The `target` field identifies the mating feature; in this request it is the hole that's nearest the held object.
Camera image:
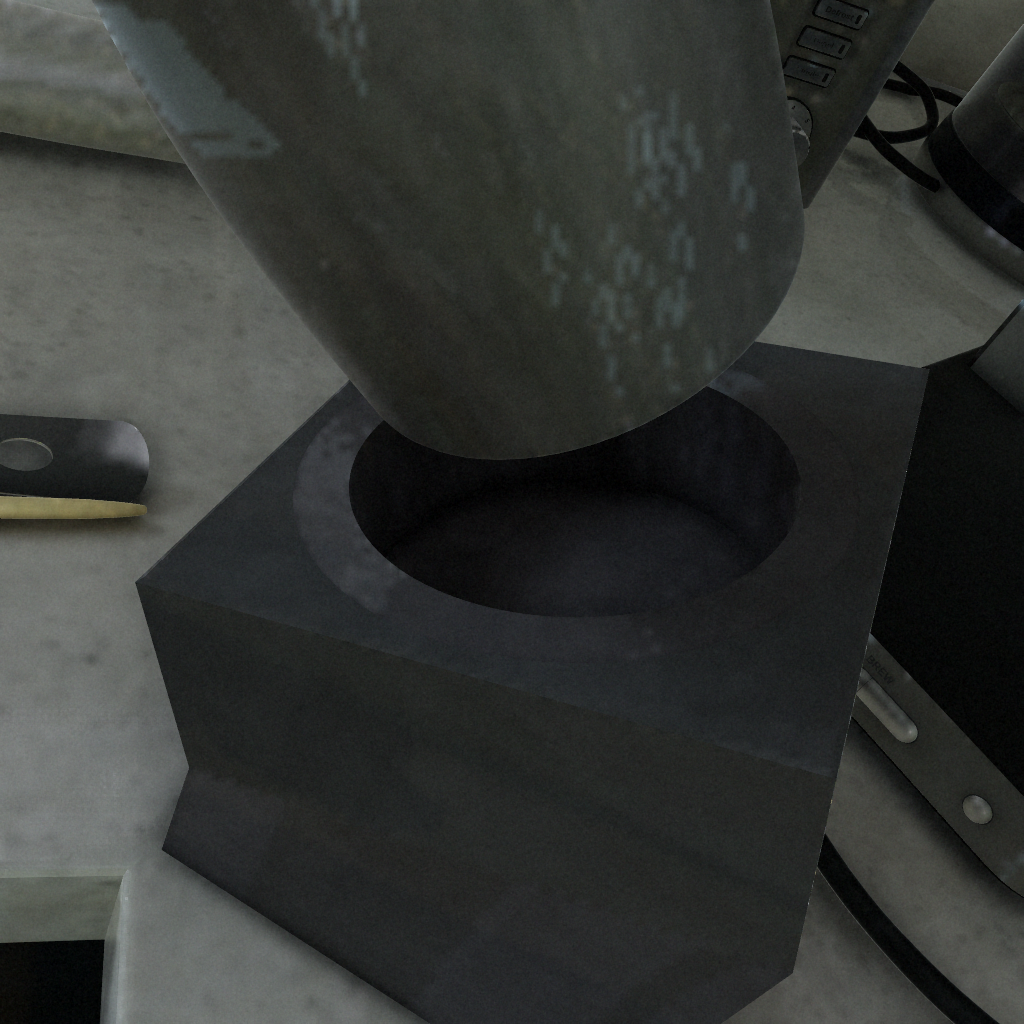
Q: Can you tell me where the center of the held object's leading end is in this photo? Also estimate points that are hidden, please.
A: (574, 292)

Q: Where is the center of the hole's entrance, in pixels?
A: (572, 468)

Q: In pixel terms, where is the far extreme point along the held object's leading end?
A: (560, 171)

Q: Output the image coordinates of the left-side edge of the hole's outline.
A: (352, 466)

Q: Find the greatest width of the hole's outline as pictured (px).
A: 451 px

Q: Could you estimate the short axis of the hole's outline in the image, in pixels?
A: 255 px

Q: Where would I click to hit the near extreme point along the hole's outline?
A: (571, 617)

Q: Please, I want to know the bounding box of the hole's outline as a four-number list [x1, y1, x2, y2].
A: [349, 361, 799, 616]

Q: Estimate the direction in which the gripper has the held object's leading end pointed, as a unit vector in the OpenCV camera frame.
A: [0.38, 0.61, 0.70]

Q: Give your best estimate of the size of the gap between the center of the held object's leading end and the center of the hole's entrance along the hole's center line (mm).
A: 36 mm

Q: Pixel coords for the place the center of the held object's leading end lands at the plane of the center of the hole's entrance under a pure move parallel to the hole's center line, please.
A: (572, 466)

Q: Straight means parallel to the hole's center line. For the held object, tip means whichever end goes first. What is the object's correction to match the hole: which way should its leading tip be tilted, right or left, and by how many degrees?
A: Left, 20.2 degrees

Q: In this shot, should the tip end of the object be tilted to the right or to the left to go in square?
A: It should be tilted to the left.

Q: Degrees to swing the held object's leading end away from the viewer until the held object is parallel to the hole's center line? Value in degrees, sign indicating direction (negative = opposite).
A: -13.8

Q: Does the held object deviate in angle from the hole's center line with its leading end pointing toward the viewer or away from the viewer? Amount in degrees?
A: Away, 13.8°
